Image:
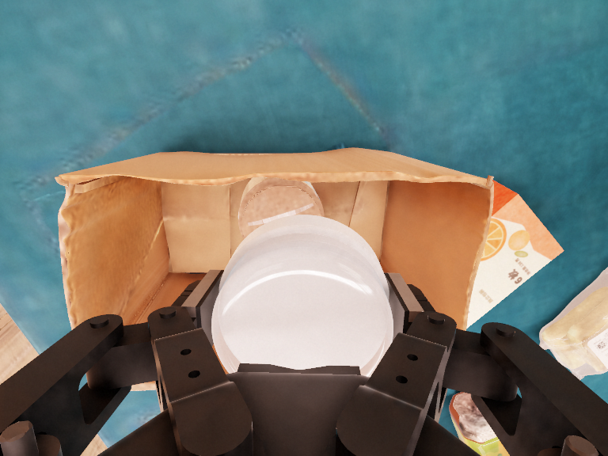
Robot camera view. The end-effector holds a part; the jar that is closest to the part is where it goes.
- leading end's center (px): [304, 289]
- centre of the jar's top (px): [282, 226]
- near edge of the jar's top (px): [275, 187]
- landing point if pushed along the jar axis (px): [288, 214]
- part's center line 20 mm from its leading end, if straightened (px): [309, 315]
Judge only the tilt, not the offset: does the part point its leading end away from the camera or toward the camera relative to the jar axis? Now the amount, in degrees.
3 degrees away
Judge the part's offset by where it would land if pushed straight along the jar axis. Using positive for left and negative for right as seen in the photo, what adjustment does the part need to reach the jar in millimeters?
+5.8 mm
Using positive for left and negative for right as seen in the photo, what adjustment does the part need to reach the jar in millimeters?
+5.8 mm
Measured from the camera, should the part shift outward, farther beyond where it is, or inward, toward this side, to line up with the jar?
Outward
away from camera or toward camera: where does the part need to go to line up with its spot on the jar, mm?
away from camera, 8.7 mm
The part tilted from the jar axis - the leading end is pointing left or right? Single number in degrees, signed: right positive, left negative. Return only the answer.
+8
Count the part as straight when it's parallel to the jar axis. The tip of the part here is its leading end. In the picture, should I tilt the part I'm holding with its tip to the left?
Yes
